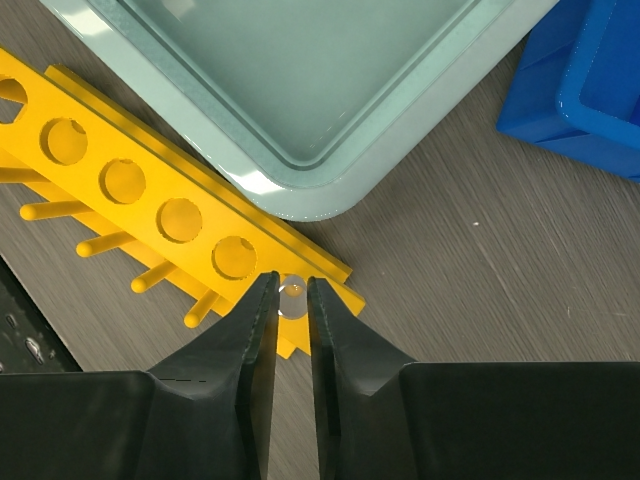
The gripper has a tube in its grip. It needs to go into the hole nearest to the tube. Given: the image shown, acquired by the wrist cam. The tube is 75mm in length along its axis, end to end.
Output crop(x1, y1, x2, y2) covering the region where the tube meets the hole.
crop(220, 230, 340, 350)
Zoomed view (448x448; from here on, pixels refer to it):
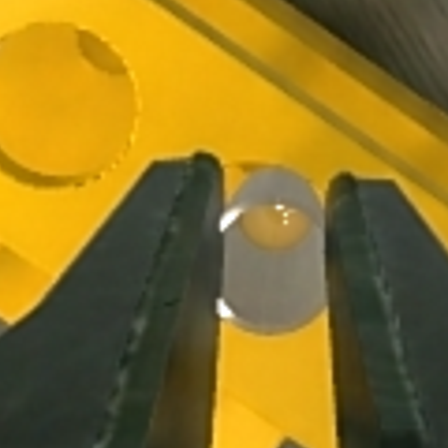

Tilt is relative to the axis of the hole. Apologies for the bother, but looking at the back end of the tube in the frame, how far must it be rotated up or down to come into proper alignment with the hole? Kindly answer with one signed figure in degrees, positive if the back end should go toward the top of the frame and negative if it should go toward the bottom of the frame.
-10°

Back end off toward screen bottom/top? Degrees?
Toward screen top, 10°

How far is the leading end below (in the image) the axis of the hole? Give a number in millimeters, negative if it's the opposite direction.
-5

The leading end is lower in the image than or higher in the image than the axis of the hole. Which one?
Higher
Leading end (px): (276, 209)
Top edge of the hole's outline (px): (252, 162)
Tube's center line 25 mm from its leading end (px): (274, 223)
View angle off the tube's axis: 4 deg
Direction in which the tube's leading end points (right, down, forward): [-0.05, 0.04, 1.00]
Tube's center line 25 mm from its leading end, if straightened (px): (272, 259)
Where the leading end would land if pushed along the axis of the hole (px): (276, 203)
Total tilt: 10 deg
